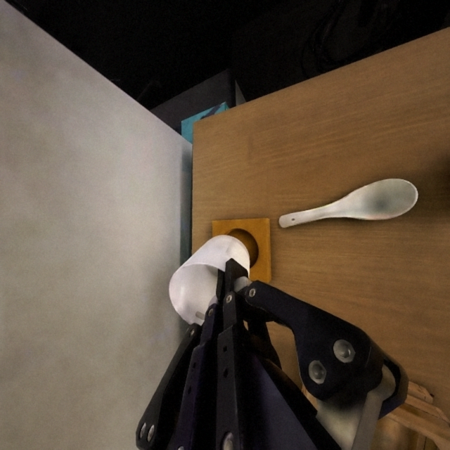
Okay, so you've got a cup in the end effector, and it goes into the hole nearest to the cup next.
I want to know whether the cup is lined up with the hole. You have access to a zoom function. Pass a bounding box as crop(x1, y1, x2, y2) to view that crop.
crop(130, 190, 270, 330)
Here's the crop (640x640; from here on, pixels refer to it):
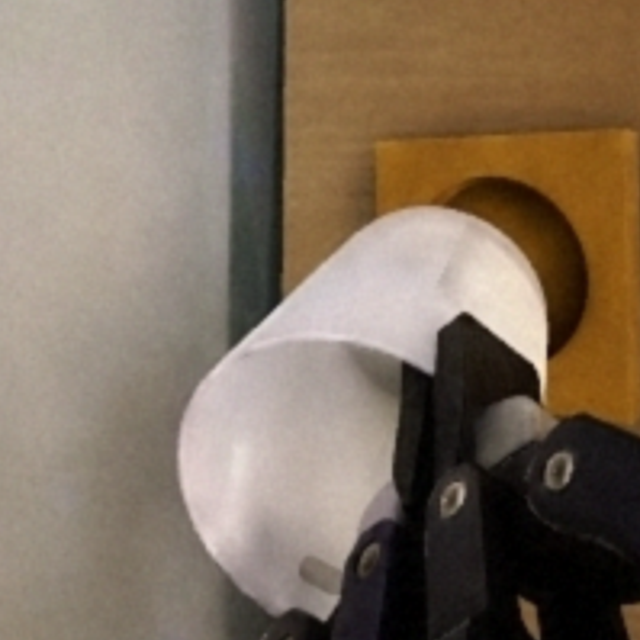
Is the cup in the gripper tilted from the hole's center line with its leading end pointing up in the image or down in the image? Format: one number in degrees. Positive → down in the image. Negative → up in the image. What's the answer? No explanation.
-20.9
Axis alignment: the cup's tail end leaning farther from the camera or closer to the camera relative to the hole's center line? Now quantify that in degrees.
8.2° closer
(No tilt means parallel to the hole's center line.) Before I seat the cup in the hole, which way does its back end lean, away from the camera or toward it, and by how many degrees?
Toward the camera, by 8.2 degrees.
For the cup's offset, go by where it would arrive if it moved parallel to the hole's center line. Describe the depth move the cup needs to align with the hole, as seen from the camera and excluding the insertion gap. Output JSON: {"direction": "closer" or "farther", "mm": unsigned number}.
{"direction": "closer", "mm": 3}
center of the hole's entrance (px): (491, 273)
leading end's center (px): (437, 307)
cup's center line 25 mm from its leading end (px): (418, 349)
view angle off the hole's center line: 23.9°
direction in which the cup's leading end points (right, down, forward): [0.21, -0.27, 0.94]
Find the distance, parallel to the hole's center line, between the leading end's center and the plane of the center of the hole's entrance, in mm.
Hard to tell at this size: probably 18 to 46 mm. A closer look would help.
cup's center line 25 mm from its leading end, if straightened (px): (395, 320)
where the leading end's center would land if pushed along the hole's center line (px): (489, 290)
